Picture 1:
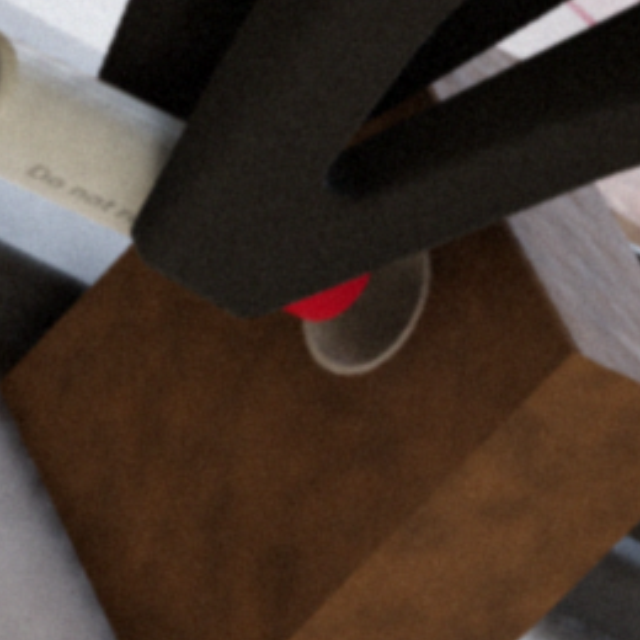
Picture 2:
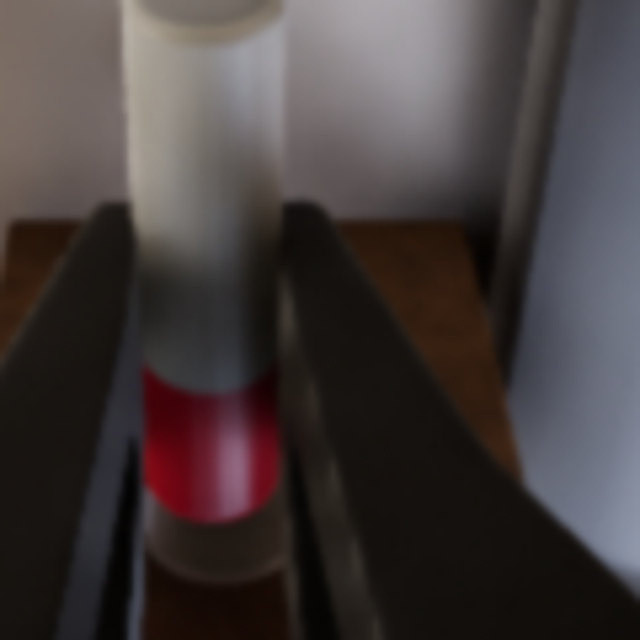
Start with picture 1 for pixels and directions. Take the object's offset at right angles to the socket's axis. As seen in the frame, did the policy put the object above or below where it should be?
Above

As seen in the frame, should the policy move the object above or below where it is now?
Below

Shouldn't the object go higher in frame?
No

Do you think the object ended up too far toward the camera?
Yes

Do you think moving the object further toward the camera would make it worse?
Yes

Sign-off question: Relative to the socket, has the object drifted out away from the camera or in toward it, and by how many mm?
In toward the camera, 1.3 mm
